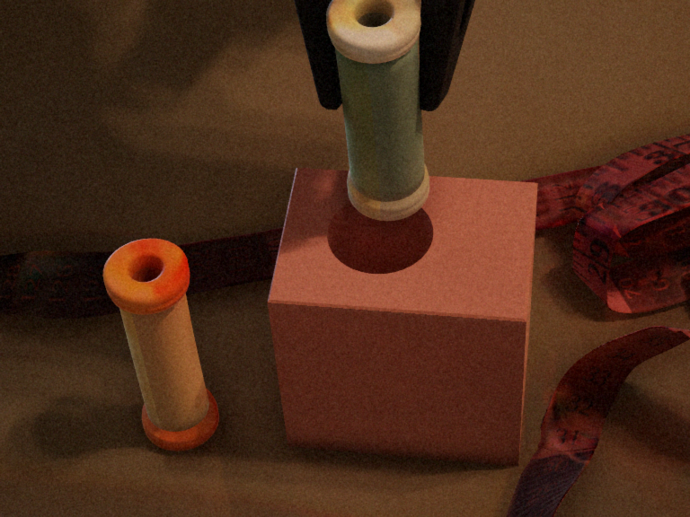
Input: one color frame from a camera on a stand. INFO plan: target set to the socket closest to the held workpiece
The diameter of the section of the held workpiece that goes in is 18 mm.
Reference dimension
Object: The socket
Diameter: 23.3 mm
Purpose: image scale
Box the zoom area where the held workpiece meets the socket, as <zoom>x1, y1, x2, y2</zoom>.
<zoom>170, 0, 560, 390</zoom>
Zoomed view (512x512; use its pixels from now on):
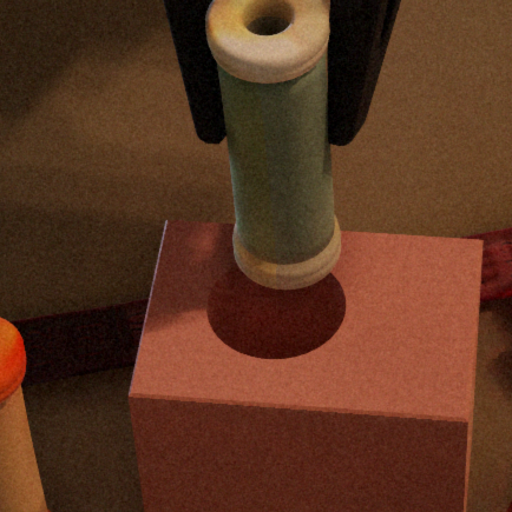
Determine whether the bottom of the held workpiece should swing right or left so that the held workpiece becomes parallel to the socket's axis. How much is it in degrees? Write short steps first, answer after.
Bottom at (287, 250)
50 mm back along its center line: (270, 46)
If it were straight, that would be at (276, 26)
The difference has a component of 7.9 px left
At about 6.68 px/mm, that's 7.9 / 6.68 = 1.2 mm
Its tail end leans asin(1.2 / 50) = 1° that way, so its bottom points right
Answer: 1 deg left
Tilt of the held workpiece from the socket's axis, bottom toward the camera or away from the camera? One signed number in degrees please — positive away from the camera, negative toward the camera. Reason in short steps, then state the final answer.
Bottom at (287, 250)
50 mm back along its center line: (270, 46)
If it were straight, that would be at (276, 26)
The difference has a component of 18.9 px toward the camera
At about 4.47 px/mm, that's 18.9 / 4.47 = 4.2 mm
Its tail end leans asin(4.2 / 50) = 5° that way, so its bottom points away from the camera
Answer: 5
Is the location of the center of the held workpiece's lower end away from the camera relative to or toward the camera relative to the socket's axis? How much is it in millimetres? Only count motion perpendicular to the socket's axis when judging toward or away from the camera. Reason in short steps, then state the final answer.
Bottom at (287, 250), socket at (276, 305)
Gap along the axis ≈ 4.1 mm
Pushed straight in, it lands at (288, 266)
Its miss has a component of 38.3 px away from the camera
Scale that way ≈ 4.43 px/mm
Offset = 38.3 / 4.43 = 8.6 mm
Answer: 8.6 mm away
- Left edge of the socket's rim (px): (206, 309)
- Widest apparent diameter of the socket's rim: 139 px
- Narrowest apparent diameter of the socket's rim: 104 px
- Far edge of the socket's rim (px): (273, 254)
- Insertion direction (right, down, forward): [0.05, 0.64, 0.76]
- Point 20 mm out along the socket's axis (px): (271, 224)
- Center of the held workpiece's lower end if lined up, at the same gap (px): (275, 289)
